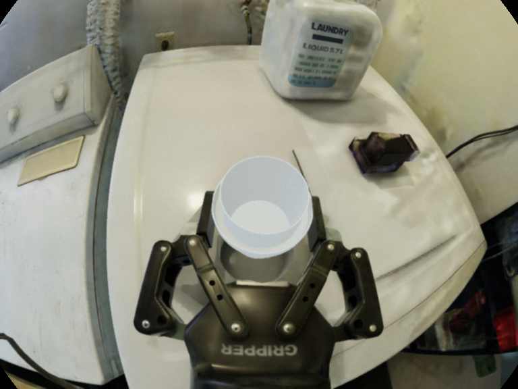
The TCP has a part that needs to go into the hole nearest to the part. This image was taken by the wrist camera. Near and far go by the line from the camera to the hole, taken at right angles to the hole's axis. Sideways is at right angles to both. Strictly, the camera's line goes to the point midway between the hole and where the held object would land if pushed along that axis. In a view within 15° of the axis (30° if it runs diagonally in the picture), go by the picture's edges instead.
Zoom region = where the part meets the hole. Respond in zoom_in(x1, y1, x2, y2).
zoom_in(130, 110, 340, 320)
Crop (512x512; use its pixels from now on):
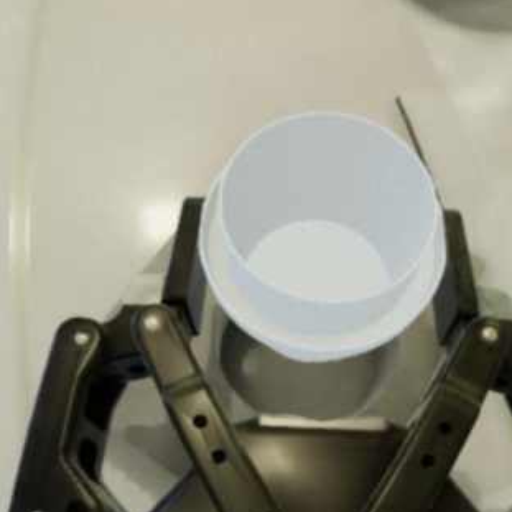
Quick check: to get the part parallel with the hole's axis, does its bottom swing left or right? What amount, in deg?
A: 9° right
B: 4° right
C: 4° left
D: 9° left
C
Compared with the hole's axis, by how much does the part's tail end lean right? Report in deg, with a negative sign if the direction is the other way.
-4
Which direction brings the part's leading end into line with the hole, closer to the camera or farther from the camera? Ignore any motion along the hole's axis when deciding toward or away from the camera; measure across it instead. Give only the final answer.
closer
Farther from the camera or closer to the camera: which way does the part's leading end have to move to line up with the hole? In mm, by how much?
17.5 mm closer
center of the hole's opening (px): (308, 335)
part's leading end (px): (315, 286)
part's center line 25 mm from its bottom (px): (319, 259)
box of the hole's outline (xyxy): [215, 251, 398, 428]
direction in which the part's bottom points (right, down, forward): [-0.06, 0.50, 0.87]
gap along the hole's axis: 3.1 mm
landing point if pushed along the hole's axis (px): (314, 289)
